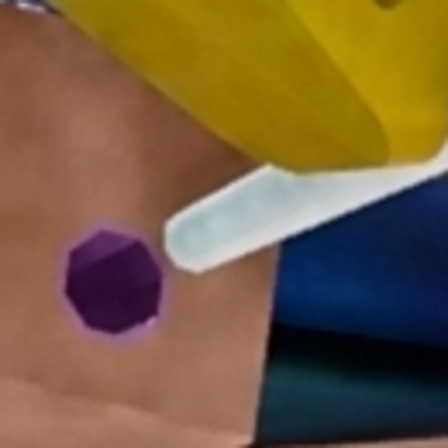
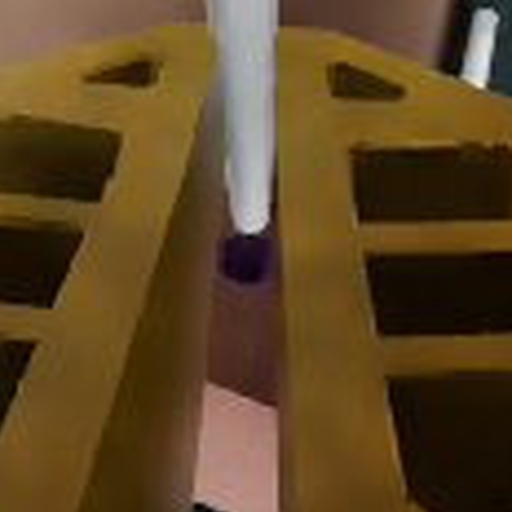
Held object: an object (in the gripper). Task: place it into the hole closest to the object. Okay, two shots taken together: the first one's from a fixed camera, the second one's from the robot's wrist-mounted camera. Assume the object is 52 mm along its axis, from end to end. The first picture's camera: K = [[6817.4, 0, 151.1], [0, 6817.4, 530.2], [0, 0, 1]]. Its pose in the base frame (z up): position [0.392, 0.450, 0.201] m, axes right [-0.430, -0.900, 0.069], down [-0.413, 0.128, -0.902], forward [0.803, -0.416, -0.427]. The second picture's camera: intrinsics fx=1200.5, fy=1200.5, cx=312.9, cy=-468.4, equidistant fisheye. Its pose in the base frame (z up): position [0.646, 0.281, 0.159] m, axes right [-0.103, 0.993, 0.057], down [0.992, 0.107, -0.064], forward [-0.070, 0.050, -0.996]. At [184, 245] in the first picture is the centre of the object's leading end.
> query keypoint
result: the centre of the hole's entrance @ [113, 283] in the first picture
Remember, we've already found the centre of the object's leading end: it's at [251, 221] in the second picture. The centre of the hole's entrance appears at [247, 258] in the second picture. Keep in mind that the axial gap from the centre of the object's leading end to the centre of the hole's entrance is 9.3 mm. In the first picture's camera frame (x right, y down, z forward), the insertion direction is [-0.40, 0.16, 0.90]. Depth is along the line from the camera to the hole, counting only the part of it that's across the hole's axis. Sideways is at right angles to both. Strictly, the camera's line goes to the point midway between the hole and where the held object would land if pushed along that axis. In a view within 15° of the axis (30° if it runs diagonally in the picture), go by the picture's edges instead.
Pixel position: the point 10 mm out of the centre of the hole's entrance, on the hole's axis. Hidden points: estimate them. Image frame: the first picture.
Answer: [183, 249]
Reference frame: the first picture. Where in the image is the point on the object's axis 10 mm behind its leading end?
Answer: [271, 203]
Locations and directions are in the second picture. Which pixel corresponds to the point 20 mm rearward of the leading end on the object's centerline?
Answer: [246, 120]
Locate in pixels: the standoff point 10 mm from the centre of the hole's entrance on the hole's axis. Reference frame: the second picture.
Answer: [255, 216]
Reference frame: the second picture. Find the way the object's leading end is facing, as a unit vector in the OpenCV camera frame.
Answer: [-0.02, 0.85, 0.52]
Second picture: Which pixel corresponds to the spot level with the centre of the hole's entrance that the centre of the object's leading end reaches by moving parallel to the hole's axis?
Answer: [243, 260]
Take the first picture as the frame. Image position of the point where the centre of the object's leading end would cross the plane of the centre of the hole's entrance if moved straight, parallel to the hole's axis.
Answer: [119, 277]
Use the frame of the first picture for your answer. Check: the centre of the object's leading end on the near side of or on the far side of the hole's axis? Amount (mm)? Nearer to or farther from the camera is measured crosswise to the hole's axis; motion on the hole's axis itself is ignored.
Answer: 0.5 mm to the far side
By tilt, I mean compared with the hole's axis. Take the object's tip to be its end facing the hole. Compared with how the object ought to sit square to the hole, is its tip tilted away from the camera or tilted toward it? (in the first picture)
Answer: Toward it
